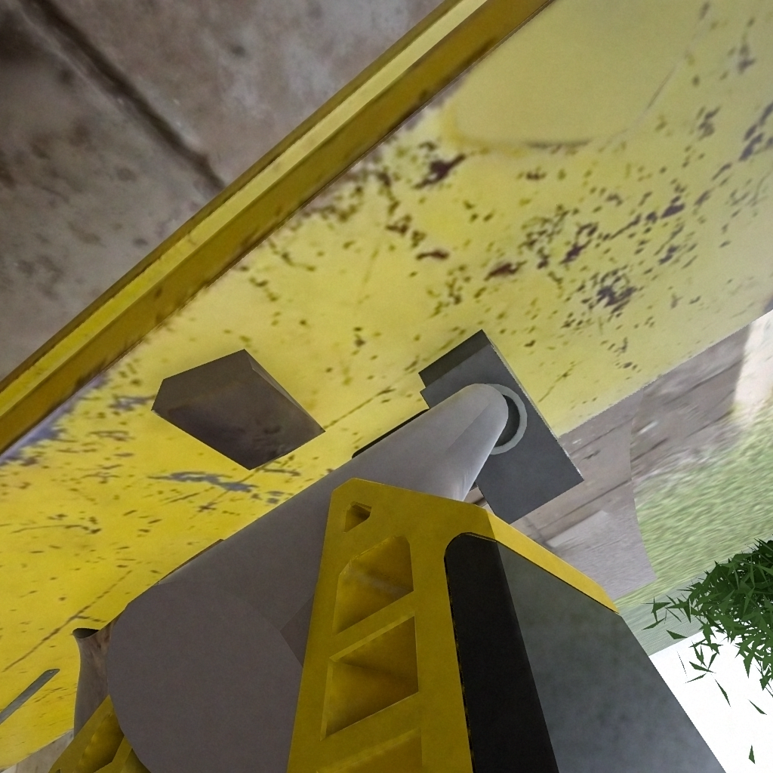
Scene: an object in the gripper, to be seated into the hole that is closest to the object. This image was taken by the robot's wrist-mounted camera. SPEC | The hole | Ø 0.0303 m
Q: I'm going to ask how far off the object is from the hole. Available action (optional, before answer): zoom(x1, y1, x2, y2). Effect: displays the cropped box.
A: zoom(350, 300, 530, 480)
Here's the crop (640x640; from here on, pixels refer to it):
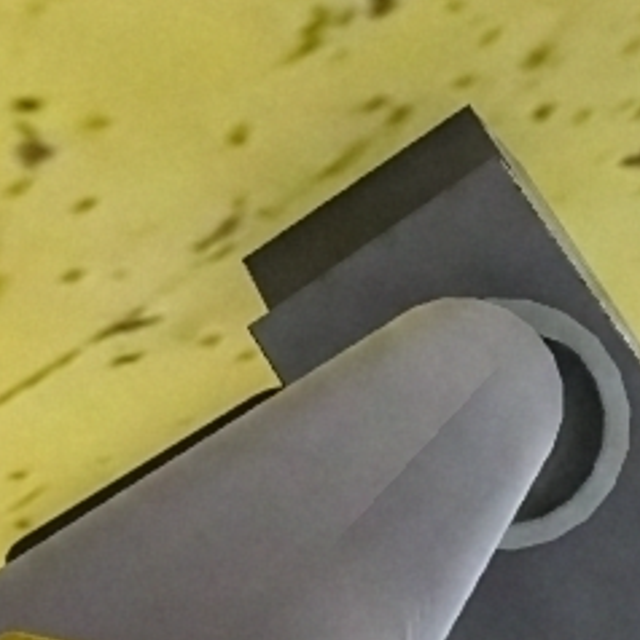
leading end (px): [459, 398]
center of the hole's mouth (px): [500, 422]
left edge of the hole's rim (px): [398, 425]
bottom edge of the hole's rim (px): [503, 525]
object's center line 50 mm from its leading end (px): [399, 461]
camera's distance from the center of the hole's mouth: 28.3 cm
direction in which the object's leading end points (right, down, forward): [0.31, -0.11, 0.94]

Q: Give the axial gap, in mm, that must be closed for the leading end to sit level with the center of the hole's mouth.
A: Can't tell exactly from nearly end-on: probably 0 to 21 mm. A look from the side would help.
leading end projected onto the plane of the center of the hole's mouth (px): [468, 402]

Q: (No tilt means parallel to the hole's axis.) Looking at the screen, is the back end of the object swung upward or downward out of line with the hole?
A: downward

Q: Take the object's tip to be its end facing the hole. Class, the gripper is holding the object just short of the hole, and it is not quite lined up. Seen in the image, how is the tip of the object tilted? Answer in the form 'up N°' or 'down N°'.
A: up 15°

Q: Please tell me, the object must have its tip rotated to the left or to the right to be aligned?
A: To the right.

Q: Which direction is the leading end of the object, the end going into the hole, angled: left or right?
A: left

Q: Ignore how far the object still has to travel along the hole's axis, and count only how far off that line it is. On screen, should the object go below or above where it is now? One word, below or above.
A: below

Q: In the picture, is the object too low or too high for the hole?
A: It's too high in the picture.
